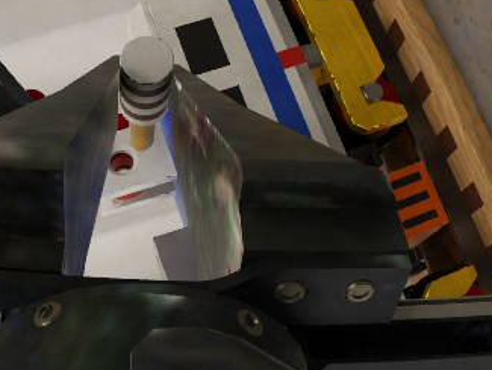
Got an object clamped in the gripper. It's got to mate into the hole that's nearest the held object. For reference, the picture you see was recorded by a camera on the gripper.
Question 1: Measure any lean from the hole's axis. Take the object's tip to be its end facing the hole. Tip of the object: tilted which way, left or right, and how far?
2° to the left
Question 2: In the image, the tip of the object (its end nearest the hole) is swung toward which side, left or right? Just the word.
left
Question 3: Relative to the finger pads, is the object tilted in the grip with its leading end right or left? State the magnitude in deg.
0°
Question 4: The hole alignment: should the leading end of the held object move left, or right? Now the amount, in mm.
7 mm left
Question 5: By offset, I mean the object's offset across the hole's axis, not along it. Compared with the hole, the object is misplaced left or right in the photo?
Right
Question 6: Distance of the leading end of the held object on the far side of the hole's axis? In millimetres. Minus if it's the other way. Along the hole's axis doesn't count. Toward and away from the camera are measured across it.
-2
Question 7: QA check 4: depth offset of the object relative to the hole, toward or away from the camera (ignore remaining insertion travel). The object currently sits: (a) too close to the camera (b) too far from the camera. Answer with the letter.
a
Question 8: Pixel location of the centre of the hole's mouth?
(121, 160)
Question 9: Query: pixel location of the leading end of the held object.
(140, 147)
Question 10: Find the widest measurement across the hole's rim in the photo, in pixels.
29
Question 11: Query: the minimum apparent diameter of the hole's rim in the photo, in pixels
27
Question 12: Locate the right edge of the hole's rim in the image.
(135, 159)
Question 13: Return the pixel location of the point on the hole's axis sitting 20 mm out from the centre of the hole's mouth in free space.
(119, 140)
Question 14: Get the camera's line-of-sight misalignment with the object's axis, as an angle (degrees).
21
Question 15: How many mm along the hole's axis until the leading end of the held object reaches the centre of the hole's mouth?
19 mm
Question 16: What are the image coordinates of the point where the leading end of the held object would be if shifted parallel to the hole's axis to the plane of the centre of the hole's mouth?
(140, 165)
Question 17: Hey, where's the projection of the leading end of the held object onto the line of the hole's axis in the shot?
(119, 141)
